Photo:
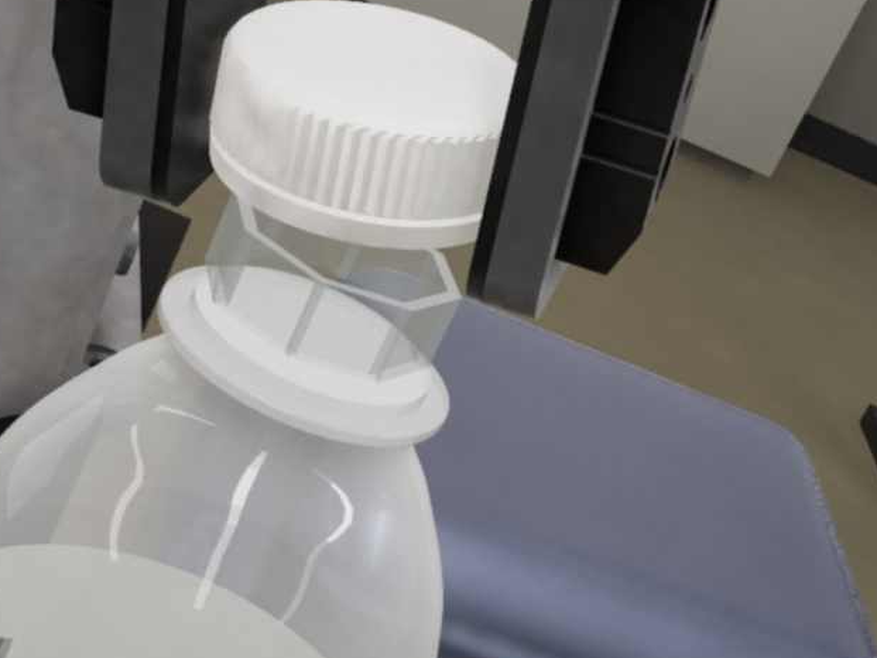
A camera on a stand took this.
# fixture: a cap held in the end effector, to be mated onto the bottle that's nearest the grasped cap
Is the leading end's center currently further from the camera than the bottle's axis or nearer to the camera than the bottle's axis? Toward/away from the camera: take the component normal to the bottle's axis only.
nearer
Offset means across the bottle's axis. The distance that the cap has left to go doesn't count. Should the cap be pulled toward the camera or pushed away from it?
pushed
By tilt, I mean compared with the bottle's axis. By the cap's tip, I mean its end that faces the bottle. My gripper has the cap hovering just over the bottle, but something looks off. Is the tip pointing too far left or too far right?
Too far right.
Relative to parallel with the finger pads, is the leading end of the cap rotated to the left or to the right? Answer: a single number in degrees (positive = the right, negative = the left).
0
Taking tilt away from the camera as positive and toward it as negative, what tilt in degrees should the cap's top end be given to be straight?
+6°
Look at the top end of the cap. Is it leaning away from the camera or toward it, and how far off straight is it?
Toward the camera, 6 degrees
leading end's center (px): [362, 176]
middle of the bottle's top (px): [347, 242]
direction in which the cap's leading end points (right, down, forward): [-0.22, 0.83, 0.51]
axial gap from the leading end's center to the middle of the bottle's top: 7.8 mm
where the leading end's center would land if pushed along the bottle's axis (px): [331, 245]
